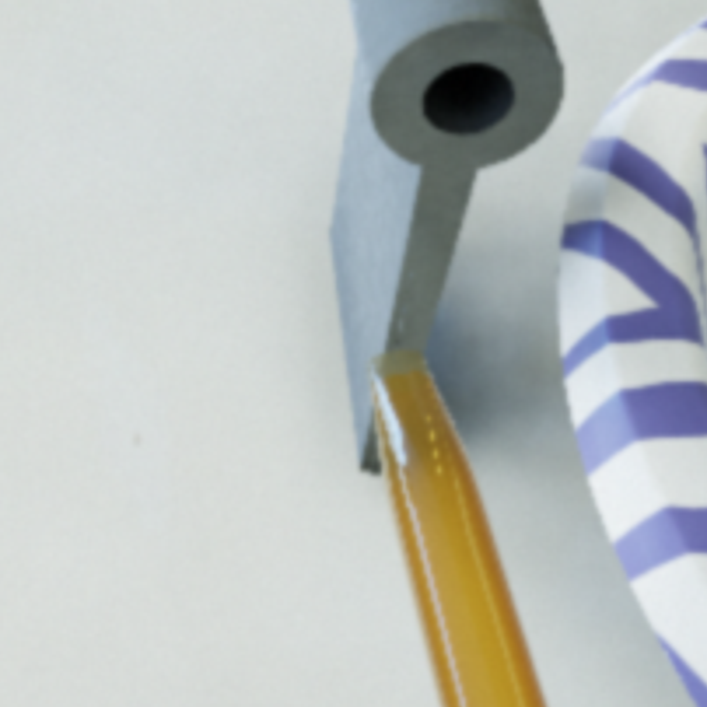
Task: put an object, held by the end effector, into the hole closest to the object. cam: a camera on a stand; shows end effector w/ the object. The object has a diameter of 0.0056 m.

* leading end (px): (395, 359)
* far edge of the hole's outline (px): (474, 133)
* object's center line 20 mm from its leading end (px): (473, 638)
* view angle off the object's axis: 53 degrees
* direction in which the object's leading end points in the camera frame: [-0.26, -0.65, 0.72]
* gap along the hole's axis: 27 mm
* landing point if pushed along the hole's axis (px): (351, 95)
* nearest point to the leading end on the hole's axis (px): (536, 356)
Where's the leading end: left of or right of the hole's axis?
left
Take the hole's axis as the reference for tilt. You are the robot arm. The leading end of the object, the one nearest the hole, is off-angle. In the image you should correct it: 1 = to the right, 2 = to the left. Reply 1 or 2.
1
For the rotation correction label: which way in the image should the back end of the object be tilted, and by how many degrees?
Left, 5°
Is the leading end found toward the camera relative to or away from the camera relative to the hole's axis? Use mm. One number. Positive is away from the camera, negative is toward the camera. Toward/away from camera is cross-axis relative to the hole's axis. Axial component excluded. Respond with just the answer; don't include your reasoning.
-3
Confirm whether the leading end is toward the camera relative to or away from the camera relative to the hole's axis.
toward
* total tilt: 5 degrees
